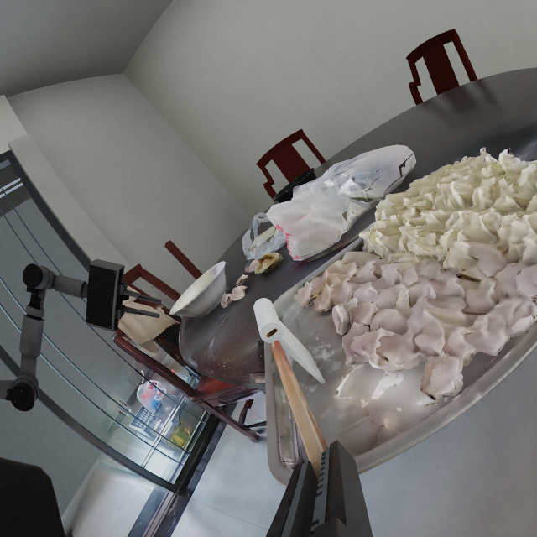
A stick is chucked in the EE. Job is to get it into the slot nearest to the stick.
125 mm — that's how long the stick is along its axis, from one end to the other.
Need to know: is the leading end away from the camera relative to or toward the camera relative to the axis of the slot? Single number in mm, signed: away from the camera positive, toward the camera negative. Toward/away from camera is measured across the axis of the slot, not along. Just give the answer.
3.5
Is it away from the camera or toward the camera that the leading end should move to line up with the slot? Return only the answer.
toward
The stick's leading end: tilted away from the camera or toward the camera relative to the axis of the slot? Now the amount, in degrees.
toward, 1°
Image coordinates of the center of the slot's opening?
(271, 333)
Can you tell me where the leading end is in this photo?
(274, 342)
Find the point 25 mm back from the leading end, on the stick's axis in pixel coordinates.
(282, 363)
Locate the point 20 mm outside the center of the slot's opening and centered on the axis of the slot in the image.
(276, 347)
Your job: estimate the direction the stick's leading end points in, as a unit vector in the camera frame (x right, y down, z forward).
[-0.17, -0.25, 0.95]
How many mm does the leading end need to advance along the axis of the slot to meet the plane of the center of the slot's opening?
8.1 mm
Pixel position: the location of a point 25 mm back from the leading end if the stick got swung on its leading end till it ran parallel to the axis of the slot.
(281, 363)
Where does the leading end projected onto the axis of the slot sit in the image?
(273, 338)
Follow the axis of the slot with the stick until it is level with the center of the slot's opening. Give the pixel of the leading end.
(272, 337)
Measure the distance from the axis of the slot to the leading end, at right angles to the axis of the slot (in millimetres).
3.5 mm
